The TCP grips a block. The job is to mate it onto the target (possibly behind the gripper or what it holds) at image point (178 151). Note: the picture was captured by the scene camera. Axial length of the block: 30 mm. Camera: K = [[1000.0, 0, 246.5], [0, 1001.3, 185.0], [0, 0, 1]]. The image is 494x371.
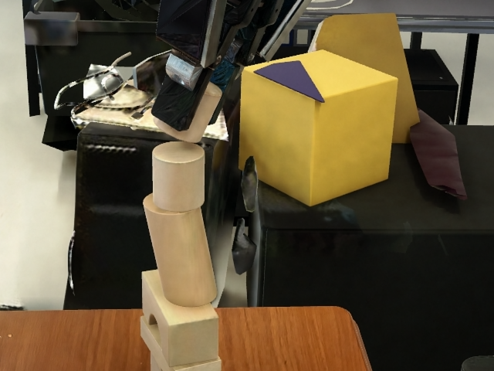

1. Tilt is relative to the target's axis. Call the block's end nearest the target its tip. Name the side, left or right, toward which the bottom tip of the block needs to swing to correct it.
right
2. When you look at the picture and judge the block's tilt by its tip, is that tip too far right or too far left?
The tip is too far left.
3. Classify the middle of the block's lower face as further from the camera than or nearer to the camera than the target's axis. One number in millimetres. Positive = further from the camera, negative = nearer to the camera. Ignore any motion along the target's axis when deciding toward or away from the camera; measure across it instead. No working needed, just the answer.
11
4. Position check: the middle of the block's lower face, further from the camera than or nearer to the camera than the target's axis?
further
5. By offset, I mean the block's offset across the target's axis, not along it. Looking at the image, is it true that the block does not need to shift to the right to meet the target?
No
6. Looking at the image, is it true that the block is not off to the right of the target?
Yes
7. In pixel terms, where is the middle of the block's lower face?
[176, 129]
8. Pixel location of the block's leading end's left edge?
[152, 119]
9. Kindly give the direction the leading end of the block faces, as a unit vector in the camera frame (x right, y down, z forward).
[-0.43, 0.84, 0.33]
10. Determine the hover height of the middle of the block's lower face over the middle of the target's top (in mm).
8 mm
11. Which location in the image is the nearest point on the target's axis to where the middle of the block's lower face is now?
[178, 137]
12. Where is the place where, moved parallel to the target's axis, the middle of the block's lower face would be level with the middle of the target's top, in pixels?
[176, 143]
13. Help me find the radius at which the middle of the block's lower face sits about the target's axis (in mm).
11 mm
